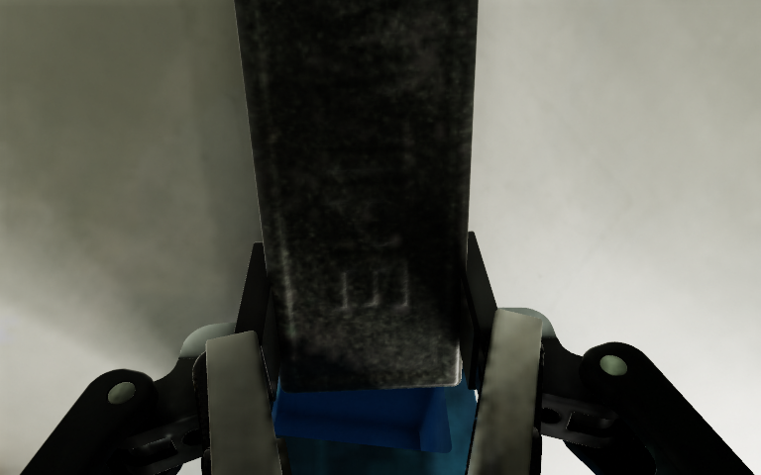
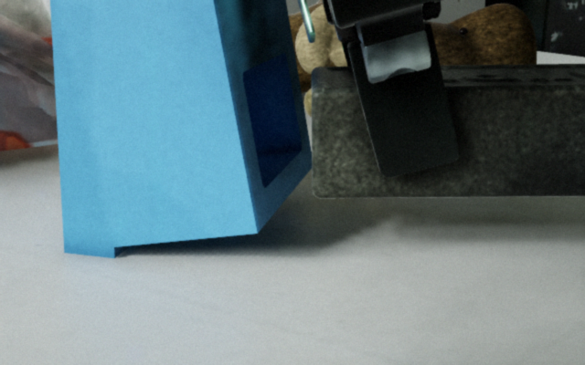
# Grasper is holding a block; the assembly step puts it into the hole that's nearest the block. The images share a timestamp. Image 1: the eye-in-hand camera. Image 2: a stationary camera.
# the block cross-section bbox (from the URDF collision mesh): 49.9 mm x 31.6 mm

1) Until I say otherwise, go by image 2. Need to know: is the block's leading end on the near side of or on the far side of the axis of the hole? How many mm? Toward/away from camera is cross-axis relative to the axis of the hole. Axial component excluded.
far side, 0.5 mm
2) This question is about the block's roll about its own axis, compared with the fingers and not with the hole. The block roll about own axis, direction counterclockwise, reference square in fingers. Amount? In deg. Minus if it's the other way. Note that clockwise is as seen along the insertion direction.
0
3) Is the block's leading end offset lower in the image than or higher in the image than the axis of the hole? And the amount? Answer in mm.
lower, 5.2 mm
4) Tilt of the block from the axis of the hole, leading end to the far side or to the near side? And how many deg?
near side, 13 degrees
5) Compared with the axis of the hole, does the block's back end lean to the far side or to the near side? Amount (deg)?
far side, 13 degrees
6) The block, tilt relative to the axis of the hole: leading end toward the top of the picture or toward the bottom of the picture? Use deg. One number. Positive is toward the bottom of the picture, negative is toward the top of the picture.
-7
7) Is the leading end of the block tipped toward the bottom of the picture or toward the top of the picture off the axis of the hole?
up
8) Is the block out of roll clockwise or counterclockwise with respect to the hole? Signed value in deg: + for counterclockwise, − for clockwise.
1
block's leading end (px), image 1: [370, 358]
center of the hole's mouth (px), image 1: [363, 396]
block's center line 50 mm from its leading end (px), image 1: [364, 202]
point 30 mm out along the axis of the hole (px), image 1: [381, 322]
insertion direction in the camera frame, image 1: [-0.18, 0.83, 0.53]
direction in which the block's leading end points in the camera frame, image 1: [0.02, 0.92, 0.40]
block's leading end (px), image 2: [311, 127]
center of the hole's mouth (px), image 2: [275, 115]
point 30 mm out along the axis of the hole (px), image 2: [371, 102]
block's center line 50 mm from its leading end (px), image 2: [476, 126]
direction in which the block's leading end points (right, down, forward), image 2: [-1.00, 0.01, 0.03]
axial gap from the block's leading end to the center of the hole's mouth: 10.7 mm
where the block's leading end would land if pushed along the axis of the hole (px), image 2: [278, 132]
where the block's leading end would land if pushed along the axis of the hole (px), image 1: [364, 383]
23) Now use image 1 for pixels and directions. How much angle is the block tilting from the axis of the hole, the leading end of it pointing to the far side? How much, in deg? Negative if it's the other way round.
-7
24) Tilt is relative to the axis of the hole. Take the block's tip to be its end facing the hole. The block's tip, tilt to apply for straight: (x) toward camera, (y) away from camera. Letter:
y
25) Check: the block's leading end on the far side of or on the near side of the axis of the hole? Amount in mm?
far side, 5.2 mm
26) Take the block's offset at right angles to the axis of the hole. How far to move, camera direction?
5.2 mm toward the camera.
